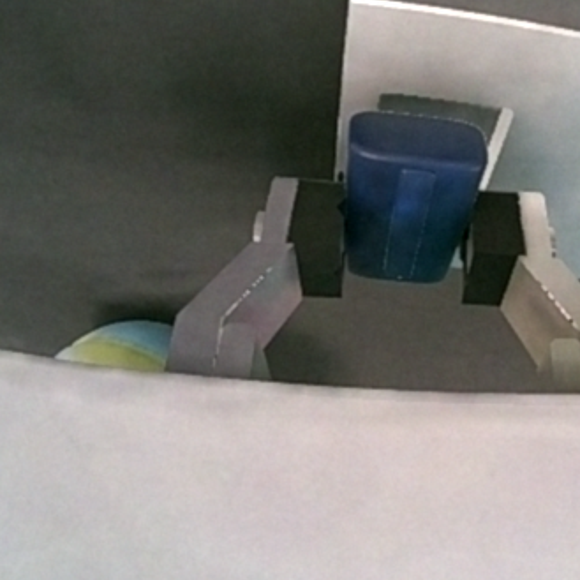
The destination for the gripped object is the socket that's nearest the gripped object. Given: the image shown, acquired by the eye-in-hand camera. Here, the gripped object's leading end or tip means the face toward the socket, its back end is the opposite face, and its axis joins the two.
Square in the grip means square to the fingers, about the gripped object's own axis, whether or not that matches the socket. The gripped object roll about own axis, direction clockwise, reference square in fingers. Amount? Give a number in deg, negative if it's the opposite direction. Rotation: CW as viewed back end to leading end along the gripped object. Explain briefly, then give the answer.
Across its leading end, its midline runs from (349, 175) to (461, 187)
Square in the fingers, that would run from (349, 177) to (462, 185)
So it's rolled about 3° clockwise
So: 3
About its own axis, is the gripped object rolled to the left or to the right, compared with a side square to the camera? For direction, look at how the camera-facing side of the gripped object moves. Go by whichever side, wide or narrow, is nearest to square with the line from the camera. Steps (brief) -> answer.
Across its leading end, its midline runs from (349, 175) to (461, 187)
Square to the camera, that would run from (349, 178) to (462, 184)
So it's rolled about 5° to the right
So: Right
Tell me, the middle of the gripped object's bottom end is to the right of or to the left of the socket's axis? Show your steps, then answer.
Leading end at (406, 181), socket at (431, 168)
Gap along the axis ≈ 6.9 mm
Pushed straight in, it lands at (407, 156)
Its miss has a component of 24.6 px to the left
Scale that way ≈ 4.71 px/mm
Offset = 24.6 / 4.71 = 5.2 mm
So: Left
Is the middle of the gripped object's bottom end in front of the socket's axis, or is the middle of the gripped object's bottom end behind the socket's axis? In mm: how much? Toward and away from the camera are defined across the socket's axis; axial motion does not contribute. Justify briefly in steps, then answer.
Leading end at (406, 181), socket at (431, 168)
Gap along the axis ≈ 6.9 mm
Pushed straight in, it lands at (407, 156)
Its miss has a component of 10.9 px toward the viewer
Scale that way ≈ 3.19 px/mm
Offset = 10.9 / 3.19 = 3.4 mm
So: In front, 3.4 mm
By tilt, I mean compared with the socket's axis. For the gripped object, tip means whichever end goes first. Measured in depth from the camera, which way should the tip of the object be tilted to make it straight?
Toward the camera
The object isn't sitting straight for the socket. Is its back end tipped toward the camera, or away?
Toward
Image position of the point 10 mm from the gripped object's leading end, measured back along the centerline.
(403, 219)
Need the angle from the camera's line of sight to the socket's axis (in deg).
48 degrees
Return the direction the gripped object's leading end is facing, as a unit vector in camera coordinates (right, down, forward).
[0.00, -0.78, 0.63]
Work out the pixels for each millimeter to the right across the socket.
4.7
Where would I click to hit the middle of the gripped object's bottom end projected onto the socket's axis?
(431, 193)
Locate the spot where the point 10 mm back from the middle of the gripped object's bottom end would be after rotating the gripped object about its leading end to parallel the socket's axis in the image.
(404, 220)
